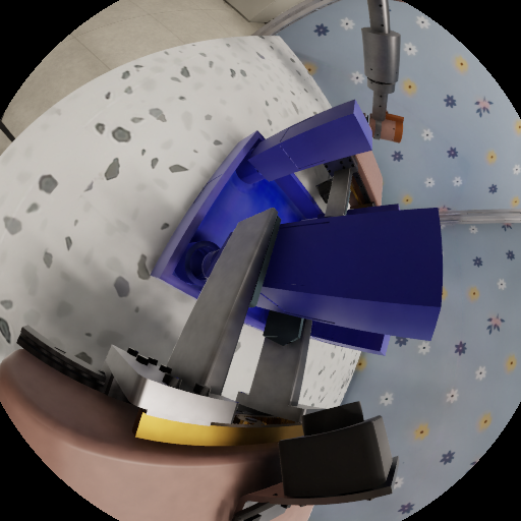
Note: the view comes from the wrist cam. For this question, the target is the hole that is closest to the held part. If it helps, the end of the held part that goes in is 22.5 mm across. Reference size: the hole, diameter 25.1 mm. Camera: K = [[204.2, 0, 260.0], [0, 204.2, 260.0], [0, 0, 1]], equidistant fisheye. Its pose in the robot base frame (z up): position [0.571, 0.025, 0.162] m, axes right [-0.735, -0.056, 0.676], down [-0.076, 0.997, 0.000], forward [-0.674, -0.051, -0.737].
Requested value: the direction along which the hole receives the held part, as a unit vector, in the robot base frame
[0.00, 0.00, -1.00]

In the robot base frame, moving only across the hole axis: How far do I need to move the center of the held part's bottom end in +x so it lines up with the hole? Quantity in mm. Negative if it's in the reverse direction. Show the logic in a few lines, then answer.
Move down in the image ≈ -1.7 mm, along [-0.03, 1.00, 0.00]
Move away from the camera ≈ -2.5 mm, along [-1.00, -0.03, 0.00]
x: -1.7 × -0.03 + -2.5 × -1.0 = 2.6 mm
Answer: 2.6

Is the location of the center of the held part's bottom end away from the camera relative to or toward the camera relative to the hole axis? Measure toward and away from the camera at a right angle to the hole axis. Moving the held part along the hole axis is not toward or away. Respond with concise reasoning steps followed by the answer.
Leading end at [214, 266], hole at [205, 263]
Gap along the axis ≈ 8.2 mm
Pushed straight in, it lands at [208, 266]
Its miss has a component of 3.1 px away from the camera
Scale that way ≈ 1.23 px/mm
Offset = 3.1 / 1.23 = 2.5 mm
Answer: Away

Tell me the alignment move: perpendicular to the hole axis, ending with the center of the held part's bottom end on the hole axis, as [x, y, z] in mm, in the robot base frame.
[2.6, -1.7, 0.0]

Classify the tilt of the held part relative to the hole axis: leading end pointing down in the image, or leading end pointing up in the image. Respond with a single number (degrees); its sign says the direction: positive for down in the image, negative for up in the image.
-1

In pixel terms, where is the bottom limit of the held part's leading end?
[214, 281]

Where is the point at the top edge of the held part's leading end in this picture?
[215, 251]

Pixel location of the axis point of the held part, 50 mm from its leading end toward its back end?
[265, 270]

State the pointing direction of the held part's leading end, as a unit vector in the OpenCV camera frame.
[-0.67, -0.01, 0.74]

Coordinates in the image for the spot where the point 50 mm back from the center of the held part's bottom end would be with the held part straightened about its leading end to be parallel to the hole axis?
[265, 268]

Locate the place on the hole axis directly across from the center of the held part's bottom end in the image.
[211, 263]
